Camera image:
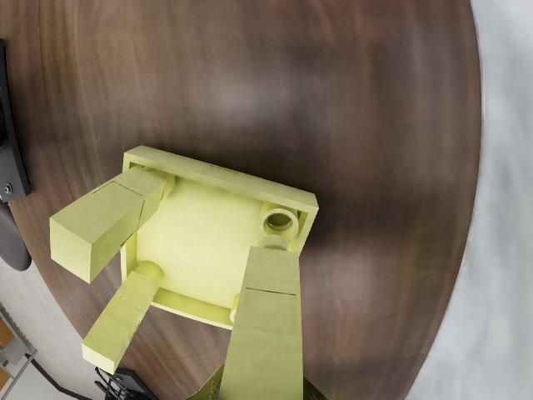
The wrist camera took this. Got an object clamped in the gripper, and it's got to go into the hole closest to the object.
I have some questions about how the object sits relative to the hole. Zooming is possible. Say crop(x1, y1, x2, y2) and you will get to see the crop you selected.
crop(200, 150, 360, 310)
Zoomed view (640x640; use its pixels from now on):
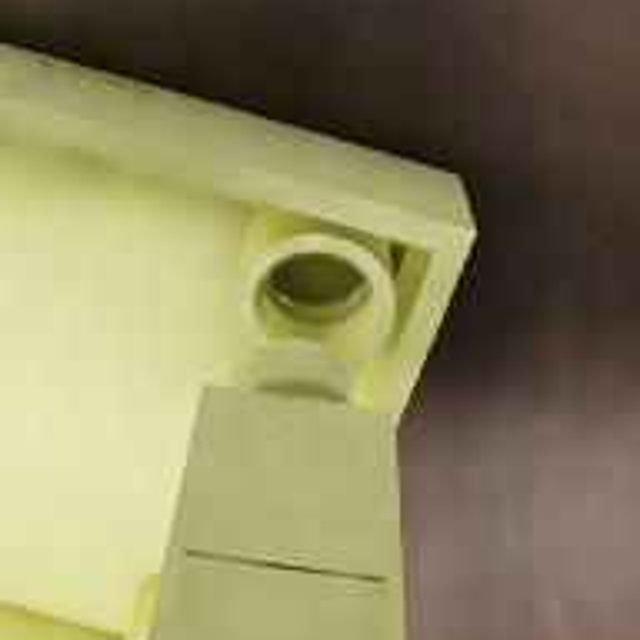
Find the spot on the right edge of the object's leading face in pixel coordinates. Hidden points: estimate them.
(351, 385)
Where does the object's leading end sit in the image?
(293, 382)
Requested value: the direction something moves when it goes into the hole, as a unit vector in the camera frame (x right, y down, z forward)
[0.05, -0.38, 0.92]
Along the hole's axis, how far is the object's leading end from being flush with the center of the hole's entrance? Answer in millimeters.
23.2 mm
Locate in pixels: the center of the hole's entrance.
(314, 307)
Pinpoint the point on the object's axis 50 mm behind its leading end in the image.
(276, 578)
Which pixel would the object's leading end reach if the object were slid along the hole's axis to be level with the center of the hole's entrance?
(297, 320)
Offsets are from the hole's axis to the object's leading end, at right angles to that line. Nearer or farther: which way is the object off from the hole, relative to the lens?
Farther
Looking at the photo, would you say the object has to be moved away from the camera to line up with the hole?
No
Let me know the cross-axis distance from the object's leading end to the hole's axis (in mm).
4.5 mm
